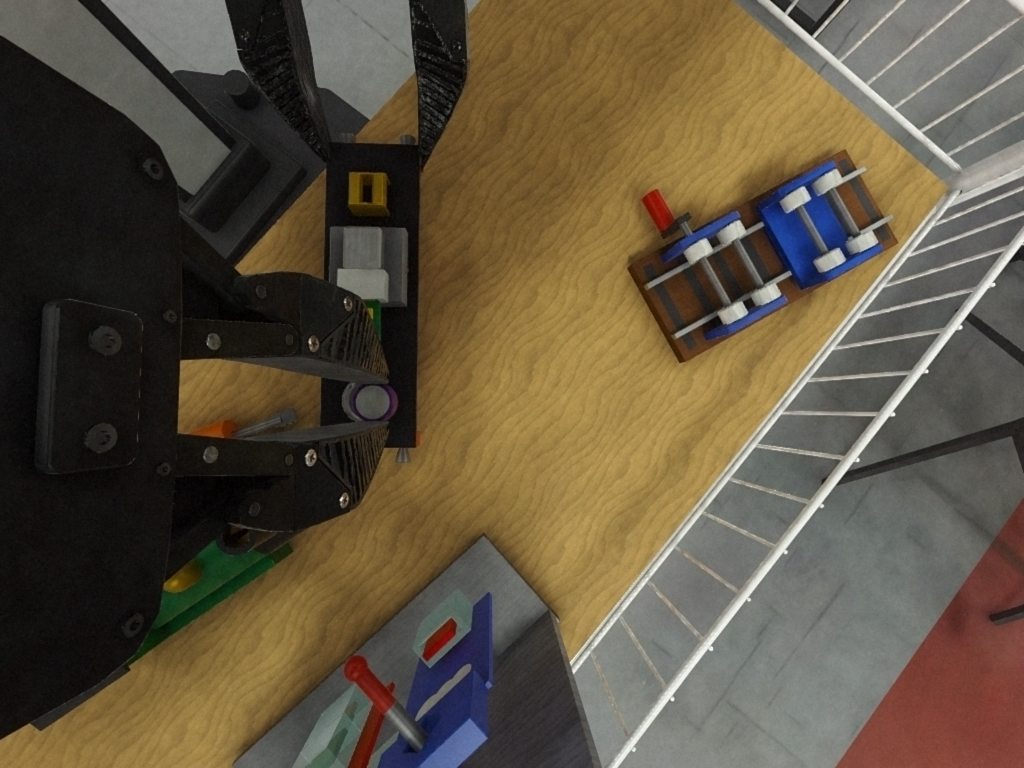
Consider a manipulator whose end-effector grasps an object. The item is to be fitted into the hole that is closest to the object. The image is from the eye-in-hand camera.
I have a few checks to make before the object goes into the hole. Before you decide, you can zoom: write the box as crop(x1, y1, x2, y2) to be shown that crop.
crop(310, 320, 450, 460)
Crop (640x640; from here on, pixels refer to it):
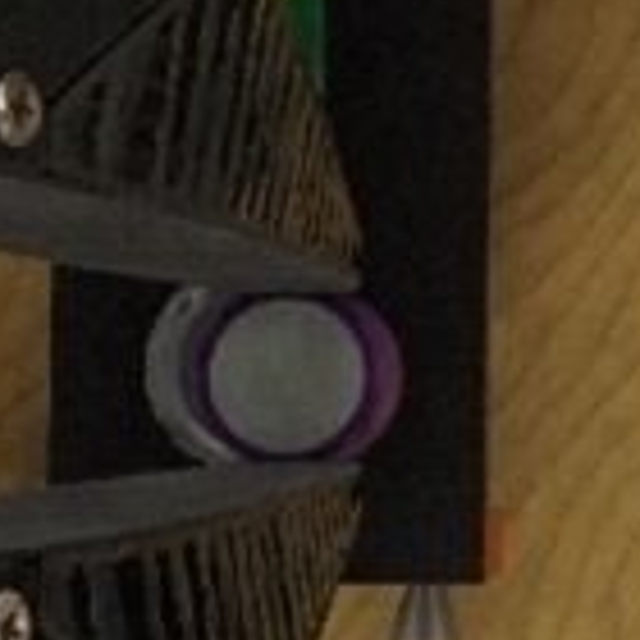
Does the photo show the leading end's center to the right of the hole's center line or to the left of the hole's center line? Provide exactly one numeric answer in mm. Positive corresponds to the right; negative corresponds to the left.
10.1
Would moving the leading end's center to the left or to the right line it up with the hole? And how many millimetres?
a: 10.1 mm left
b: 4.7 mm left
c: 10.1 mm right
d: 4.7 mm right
a
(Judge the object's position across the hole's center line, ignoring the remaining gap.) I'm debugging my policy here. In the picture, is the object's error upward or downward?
Downward
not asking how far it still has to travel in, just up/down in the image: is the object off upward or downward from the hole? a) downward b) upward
a
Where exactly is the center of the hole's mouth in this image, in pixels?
(253, 366)
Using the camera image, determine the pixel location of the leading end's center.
(312, 376)
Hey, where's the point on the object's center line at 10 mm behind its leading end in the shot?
(286, 375)
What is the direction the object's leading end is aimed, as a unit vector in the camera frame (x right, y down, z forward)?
[-0.04, 0.05, 1.00]
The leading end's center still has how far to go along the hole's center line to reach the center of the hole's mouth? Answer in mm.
15.8 mm
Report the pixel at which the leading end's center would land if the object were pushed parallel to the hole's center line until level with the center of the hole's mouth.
(348, 377)
